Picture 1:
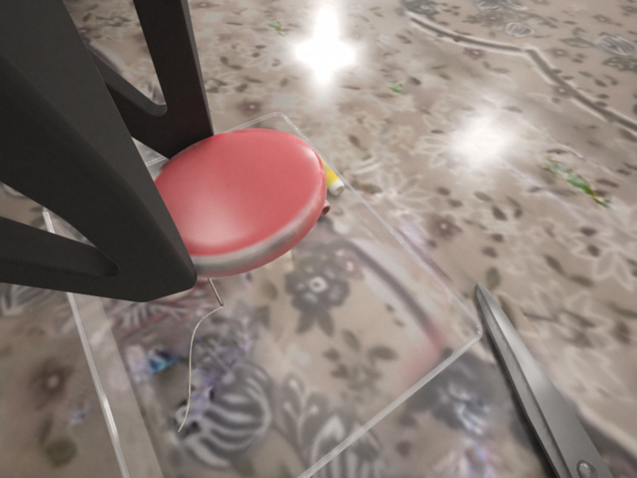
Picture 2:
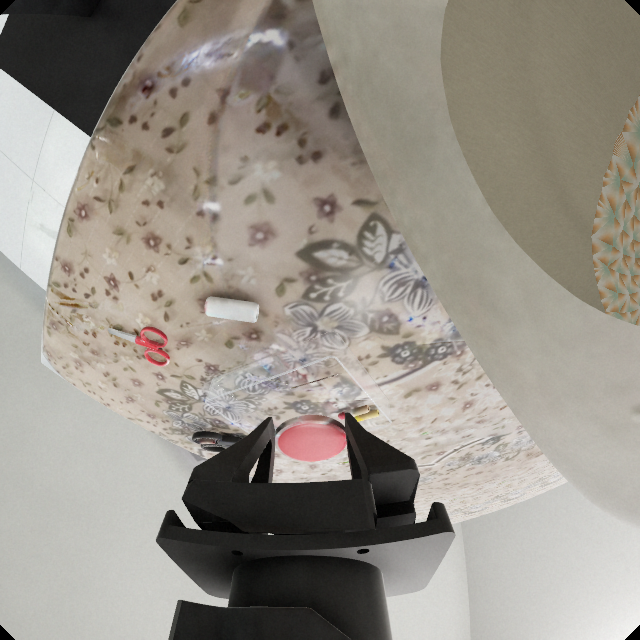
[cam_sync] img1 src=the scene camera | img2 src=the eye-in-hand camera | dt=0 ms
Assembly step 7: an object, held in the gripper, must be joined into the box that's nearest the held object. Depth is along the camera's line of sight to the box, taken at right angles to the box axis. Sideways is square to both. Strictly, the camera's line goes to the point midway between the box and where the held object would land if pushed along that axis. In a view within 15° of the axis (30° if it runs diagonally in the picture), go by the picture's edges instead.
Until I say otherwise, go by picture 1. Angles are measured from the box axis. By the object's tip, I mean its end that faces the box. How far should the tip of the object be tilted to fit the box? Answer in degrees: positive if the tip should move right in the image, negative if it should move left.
-7°
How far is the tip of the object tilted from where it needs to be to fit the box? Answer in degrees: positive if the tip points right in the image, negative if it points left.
+7°
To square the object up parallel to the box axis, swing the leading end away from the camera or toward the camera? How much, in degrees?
away, 8°
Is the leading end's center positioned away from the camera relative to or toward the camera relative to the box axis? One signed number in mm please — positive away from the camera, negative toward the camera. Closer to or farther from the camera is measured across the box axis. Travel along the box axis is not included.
9.0
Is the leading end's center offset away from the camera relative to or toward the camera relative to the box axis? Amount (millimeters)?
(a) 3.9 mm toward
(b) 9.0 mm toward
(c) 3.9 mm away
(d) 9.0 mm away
d
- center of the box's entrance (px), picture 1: (242, 261)
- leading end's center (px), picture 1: (235, 200)
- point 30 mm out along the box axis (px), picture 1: (218, 190)
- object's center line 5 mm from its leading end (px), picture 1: (228, 186)
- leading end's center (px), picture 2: (310, 436)
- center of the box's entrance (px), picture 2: (298, 416)
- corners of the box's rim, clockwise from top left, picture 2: (204, 401), (333, 356), (391, 423), (277, 450)
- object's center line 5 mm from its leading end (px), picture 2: (311, 442)
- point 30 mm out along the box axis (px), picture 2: (294, 456)
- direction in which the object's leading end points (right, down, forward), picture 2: [-0.05, -0.53, 0.84]
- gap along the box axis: 15.4 mm
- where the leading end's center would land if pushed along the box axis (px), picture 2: (312, 416)
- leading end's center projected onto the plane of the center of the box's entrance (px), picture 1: (245, 233)
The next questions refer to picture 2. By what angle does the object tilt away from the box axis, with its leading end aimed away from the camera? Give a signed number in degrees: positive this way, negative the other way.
9
